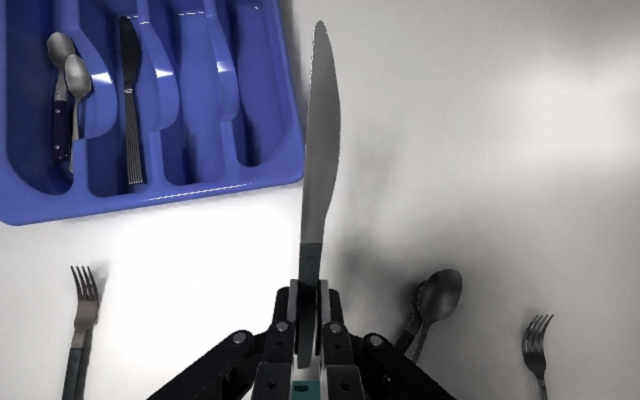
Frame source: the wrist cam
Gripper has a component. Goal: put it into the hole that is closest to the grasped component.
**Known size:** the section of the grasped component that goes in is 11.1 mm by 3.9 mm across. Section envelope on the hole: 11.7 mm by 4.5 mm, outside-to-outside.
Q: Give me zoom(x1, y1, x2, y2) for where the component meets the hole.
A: zoom(250, 300, 350, 400)
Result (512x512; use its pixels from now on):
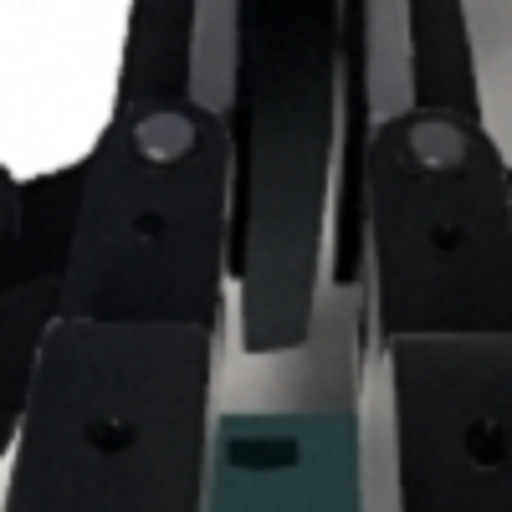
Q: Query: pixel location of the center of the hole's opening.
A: [263, 453]
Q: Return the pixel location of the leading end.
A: [274, 344]
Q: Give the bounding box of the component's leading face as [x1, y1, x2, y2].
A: [241, 328, 306, 358]
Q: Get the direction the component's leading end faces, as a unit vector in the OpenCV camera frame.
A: [-0.07, 0.91, 0.40]
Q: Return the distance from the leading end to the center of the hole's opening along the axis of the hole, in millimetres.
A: 29.6 mm
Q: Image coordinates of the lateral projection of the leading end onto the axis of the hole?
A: [269, 339]
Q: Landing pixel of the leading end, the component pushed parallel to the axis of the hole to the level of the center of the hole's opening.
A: [267, 458]
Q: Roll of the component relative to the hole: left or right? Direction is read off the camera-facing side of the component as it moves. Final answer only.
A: right
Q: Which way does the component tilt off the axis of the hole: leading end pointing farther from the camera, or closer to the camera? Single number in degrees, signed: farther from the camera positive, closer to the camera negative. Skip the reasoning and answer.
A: -2
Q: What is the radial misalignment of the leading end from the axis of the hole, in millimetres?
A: 1.0 mm
